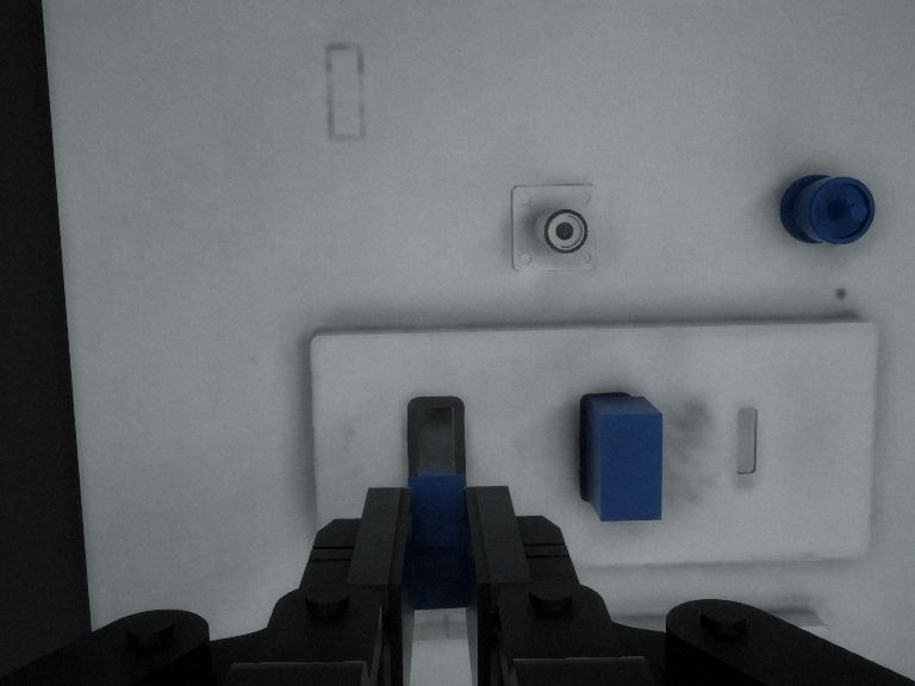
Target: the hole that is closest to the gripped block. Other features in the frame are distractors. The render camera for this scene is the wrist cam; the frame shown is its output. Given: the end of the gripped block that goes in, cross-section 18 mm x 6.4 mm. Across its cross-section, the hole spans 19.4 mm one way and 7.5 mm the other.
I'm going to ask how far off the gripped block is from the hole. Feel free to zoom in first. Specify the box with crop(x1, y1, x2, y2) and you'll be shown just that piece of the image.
crop(290, 280, 590, 580)
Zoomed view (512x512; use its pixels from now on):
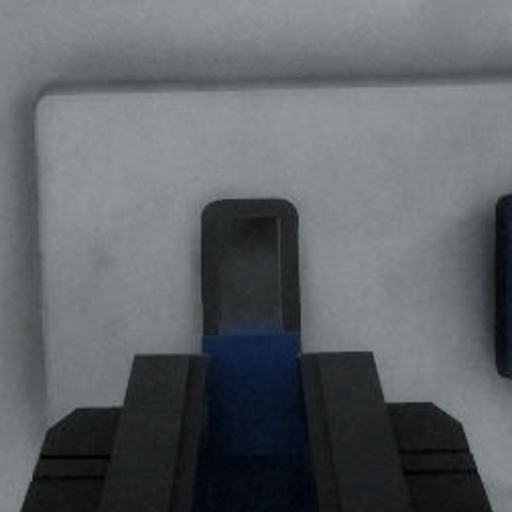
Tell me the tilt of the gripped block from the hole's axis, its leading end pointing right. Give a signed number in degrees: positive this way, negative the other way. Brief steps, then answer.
Leading end at [254, 403]
20 mm back along its center line: [255, 478]
If it were straight, that would be at [259, 475]
The difference has a component of 4.3 px left
At about 11.12 px/mm, that's 4.3 / 11.12 = 0.4 mm
Its rear end leans asin(0.4 / 20) = 1° that way, so its leading end points right
=> +1
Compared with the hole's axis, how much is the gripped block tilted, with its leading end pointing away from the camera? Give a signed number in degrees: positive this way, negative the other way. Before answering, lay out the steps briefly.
Leading end at [254, 403]
20 mm back along its center line: [255, 478]
If it were straight, that would be at [259, 475]
The difference has a component of 2.9 px farther from the camera
At about 10.61 px/mm, that's 2.9 / 10.61 = 0.3 mm
Its rear end leans asin(0.3 / 20) = 1° that way, so its leading end points closer to the camera
=> -1
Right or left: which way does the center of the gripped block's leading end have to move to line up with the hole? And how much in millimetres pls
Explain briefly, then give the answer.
Leading end at [254, 403], hole at [251, 295]
Gap along the axis ≈ 32.8 mm
Pushed straight in, it lands at [248, 315]
Its miss has a component of 4.1 px left
Scale that way ≈ 8.31 px/mm
Offset = 4.1 / 8.31 = 0.5 mm
=> right, 0.5 mm
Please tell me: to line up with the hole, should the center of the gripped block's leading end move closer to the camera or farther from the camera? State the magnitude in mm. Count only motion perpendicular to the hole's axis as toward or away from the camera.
closer, 2.5 mm
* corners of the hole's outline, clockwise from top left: [217, 217], [280, 216], [283, 372], [221, 374]
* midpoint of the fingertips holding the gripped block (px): [255, 485]
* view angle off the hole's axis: 15 degrees
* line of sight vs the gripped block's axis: 19 degrees
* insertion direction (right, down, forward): [-0.04, -0.15, 0.99]
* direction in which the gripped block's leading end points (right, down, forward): [-0.02, -0.17, 0.99]
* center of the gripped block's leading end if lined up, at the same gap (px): [257, 379]
